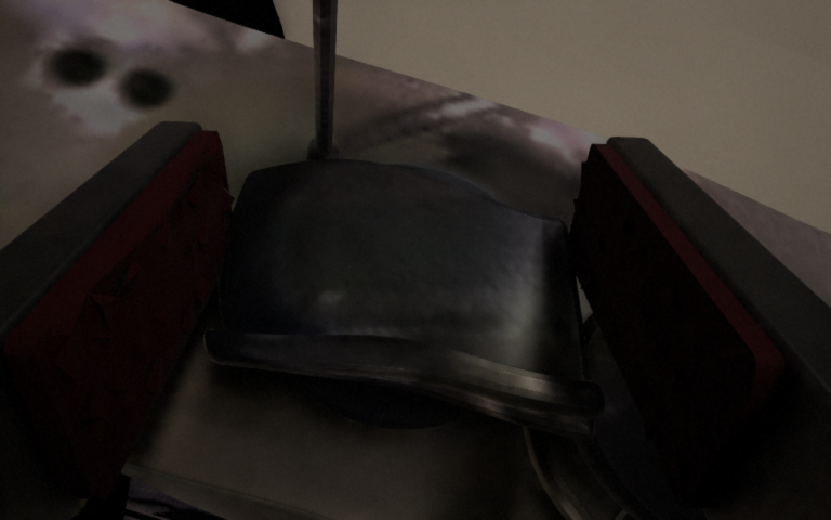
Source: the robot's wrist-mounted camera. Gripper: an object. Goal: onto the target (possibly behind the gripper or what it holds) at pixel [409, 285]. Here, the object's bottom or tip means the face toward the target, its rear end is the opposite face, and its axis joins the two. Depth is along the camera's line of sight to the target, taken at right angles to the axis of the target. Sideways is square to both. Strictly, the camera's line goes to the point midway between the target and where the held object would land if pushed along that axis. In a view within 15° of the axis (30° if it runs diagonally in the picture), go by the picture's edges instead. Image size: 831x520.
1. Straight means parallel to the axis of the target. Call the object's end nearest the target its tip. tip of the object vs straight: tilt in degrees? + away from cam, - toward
-5.2°

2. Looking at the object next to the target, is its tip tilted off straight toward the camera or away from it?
Its tip is tilted off toward the camera.

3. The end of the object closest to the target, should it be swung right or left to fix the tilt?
It should be swung left.

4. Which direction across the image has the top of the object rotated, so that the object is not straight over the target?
Left

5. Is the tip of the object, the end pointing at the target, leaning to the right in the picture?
Yes
